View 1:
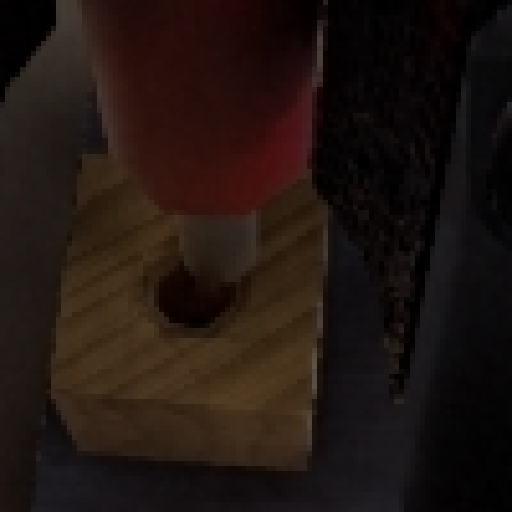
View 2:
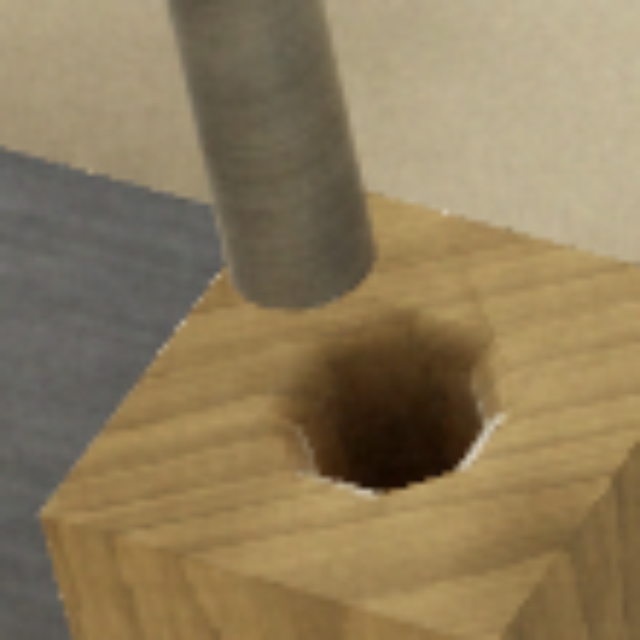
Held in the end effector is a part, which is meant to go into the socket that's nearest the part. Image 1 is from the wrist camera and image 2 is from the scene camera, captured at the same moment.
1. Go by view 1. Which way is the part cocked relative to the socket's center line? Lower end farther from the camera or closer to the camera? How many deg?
farther, 2 degrees
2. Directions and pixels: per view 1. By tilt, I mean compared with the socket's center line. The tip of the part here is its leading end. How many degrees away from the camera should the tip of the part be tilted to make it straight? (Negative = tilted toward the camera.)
-2°
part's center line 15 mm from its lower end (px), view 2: (259, 64)
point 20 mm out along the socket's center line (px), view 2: (335, 144)
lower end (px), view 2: (304, 267)
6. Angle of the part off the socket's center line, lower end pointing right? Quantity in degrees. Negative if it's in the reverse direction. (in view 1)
-1
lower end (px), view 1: (218, 249)
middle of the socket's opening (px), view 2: (390, 401)
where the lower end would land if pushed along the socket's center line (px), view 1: (221, 276)
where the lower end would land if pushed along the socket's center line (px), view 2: (332, 396)
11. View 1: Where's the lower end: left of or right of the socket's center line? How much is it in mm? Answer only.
right, 3.5 mm
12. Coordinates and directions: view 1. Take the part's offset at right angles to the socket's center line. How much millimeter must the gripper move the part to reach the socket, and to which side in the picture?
3.5 mm to the left
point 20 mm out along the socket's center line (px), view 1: (183, 225)
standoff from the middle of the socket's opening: 10.2 mm
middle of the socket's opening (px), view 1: (192, 280)
